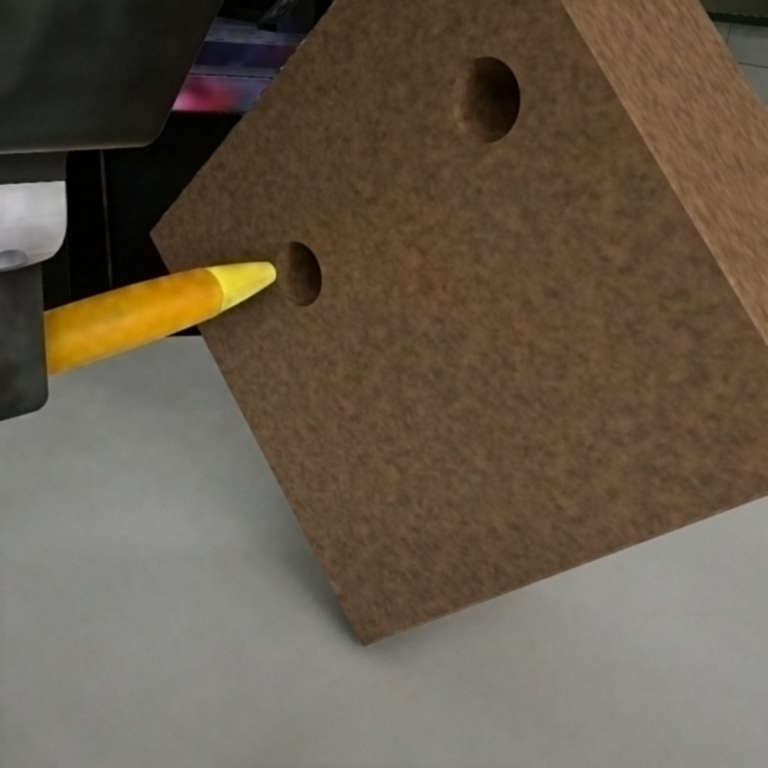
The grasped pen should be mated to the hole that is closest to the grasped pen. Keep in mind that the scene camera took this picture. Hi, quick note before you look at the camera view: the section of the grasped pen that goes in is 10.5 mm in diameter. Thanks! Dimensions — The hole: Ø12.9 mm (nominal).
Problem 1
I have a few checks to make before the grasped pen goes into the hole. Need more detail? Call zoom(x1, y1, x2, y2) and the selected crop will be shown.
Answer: zoom(90, 110, 400, 420)
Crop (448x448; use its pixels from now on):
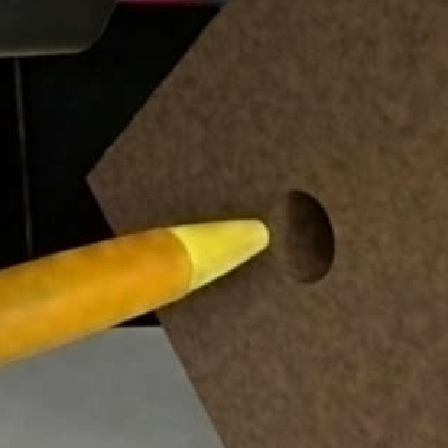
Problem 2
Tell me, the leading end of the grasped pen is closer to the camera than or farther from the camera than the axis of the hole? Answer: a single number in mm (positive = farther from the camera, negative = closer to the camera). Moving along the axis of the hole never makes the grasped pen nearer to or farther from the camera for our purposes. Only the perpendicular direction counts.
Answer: 4.9
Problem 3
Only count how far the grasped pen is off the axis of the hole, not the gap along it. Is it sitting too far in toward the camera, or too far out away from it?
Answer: Too far out away from it
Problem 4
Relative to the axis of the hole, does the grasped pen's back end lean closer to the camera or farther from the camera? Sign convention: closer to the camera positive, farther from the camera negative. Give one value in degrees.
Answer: -2.5
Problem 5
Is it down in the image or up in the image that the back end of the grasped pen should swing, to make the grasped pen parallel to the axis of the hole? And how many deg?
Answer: 4.0 degrees up
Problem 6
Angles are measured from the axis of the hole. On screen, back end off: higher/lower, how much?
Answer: Lower, 4.0°
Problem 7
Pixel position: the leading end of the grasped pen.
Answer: [259, 234]
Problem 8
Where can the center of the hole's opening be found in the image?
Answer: [300, 237]
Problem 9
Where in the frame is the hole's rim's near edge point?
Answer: [333, 230]
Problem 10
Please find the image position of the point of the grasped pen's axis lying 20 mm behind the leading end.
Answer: [141, 272]
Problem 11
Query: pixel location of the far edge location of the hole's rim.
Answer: [269, 244]
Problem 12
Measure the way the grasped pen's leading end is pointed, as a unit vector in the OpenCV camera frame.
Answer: [0.66, -0.32, 0.68]
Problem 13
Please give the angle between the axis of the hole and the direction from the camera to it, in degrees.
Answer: 47.2
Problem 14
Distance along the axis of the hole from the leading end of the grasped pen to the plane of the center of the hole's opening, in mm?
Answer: 2.8 mm
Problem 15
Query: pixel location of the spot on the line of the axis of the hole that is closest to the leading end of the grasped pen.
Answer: [286, 240]
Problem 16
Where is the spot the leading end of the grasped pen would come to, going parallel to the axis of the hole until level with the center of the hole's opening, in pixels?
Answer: [274, 230]
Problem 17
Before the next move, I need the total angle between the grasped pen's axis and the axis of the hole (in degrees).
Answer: 4.7
